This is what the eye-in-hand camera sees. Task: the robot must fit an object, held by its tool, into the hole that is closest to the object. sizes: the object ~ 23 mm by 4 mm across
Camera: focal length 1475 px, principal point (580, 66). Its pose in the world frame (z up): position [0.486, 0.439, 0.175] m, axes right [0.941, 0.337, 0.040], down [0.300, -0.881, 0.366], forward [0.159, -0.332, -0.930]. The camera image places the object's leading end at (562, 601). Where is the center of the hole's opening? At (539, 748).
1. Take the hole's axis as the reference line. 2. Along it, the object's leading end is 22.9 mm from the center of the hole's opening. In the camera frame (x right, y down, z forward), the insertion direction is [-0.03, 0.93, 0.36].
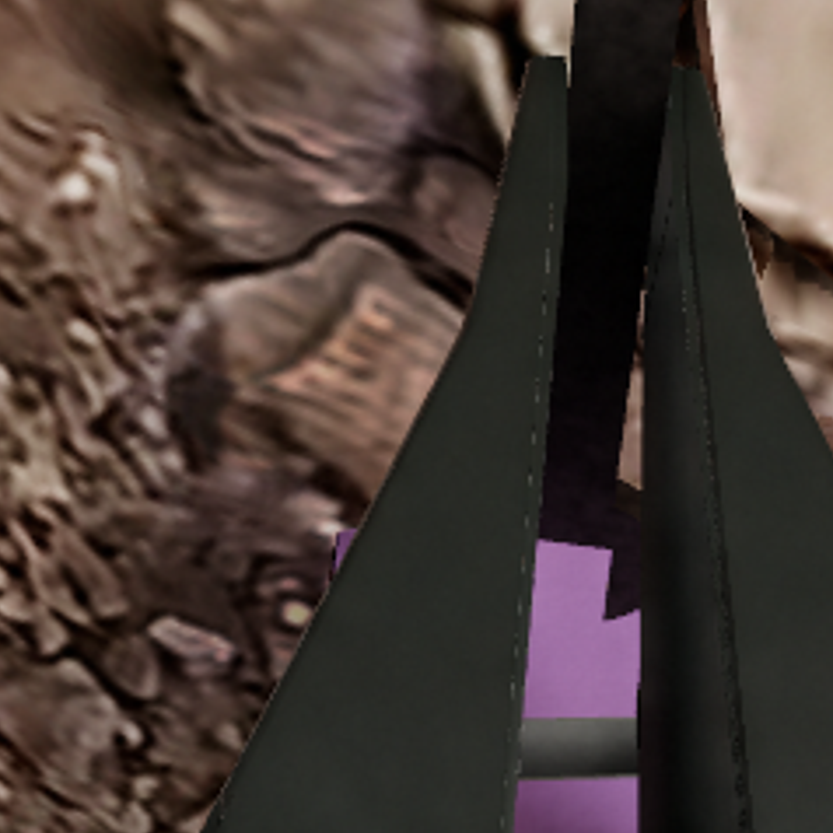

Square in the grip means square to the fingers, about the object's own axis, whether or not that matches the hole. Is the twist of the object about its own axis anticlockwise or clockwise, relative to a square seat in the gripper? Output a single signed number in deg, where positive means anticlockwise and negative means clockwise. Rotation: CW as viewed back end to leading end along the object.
-7

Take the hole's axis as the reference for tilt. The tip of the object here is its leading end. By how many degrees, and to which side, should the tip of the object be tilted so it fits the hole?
3° to the right

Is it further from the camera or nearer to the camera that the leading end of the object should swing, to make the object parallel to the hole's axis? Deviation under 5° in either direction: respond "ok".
nearer

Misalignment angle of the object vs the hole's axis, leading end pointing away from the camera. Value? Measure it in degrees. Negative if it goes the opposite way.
+13

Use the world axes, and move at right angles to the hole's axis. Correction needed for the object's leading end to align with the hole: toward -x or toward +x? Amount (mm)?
-x, 2 mm

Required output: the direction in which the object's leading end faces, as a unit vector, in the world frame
[0.27, -0.94, -0.23]

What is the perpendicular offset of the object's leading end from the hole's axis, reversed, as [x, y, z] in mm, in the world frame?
[-2.3, -0.8, 0.1]

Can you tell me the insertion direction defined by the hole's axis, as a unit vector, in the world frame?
[0.31, -0.95, 0.00]

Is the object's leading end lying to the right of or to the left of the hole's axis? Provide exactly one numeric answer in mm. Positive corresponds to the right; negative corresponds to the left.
+2

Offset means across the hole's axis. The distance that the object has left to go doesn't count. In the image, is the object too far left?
No

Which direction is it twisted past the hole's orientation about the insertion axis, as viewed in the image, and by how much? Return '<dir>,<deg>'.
clockwise,8

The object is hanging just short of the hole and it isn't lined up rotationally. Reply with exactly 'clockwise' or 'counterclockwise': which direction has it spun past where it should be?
clockwise

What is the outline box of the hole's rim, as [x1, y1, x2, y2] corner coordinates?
[426, 719, 653, 779]

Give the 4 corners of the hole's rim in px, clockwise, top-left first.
(429, 723), (646, 719), (653, 774), (426, 779)

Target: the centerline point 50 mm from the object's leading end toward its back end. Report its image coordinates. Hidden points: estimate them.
(596, 294)

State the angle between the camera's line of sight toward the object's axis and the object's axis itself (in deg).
35°

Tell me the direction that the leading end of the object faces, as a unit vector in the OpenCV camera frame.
[-0.07, 0.82, 0.57]

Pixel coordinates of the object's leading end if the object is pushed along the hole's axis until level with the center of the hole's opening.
(558, 747)

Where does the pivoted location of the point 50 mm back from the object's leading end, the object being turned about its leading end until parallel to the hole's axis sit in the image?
(572, 227)

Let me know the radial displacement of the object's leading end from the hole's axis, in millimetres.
2 mm
